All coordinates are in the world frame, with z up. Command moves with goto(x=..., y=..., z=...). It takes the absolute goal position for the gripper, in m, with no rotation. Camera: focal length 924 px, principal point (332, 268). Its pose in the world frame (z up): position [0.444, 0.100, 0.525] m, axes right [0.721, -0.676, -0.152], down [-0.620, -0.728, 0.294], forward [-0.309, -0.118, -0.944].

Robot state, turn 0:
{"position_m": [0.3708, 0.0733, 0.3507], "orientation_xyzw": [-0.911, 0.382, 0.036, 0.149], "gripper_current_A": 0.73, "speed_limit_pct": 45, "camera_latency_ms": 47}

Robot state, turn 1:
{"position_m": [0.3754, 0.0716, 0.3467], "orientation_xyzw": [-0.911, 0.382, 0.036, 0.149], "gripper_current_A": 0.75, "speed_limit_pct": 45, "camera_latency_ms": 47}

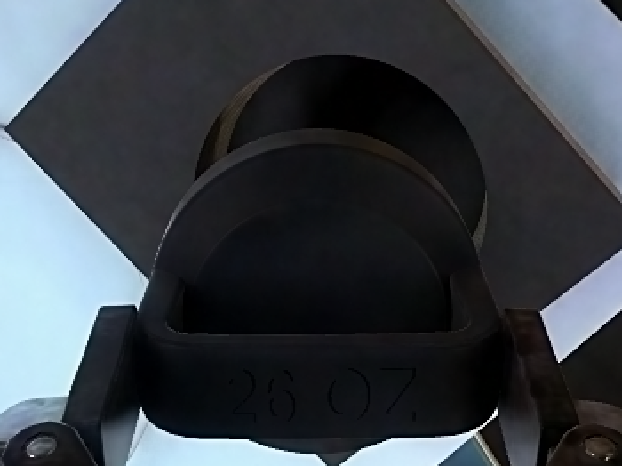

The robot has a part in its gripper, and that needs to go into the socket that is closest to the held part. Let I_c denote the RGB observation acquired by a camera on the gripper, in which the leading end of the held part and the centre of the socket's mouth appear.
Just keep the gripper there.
goto(x=0.3754, y=0.0716, z=0.3467)
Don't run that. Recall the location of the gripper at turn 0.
[0.3708, 0.0733, 0.3507]
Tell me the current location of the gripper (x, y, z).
[0.3754, 0.0716, 0.3467]
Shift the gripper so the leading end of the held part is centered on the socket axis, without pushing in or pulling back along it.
goto(x=0.3835, y=0.0801, z=0.3467)
